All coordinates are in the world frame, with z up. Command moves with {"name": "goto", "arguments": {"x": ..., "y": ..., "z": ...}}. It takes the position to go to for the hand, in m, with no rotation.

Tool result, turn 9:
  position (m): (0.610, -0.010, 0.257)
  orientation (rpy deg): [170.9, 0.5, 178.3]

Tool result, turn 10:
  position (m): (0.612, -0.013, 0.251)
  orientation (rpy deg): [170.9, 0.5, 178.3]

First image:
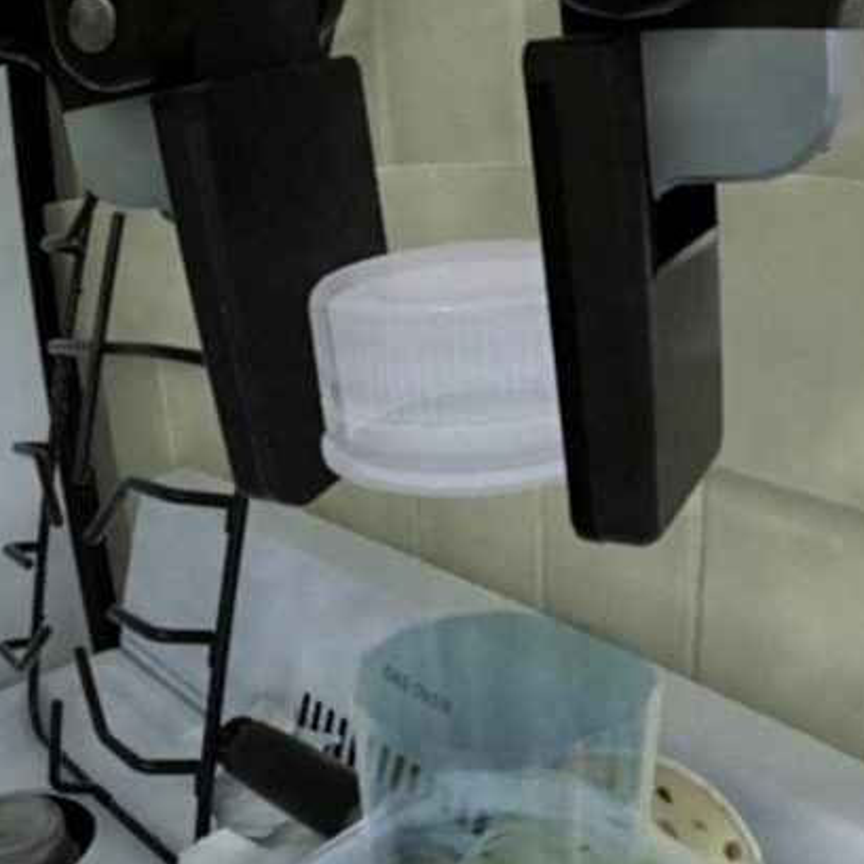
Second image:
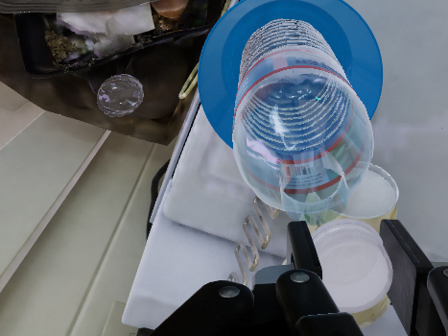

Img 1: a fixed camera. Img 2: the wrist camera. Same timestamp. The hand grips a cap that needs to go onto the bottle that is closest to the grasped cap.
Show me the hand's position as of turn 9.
(0.610, -0.010, 0.257)
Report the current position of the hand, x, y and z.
(0.612, -0.013, 0.251)
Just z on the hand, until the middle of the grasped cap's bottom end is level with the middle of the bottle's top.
{"name": "goto", "arguments": {"x": 0.612, "y": -0.013, "z": 0.236}}
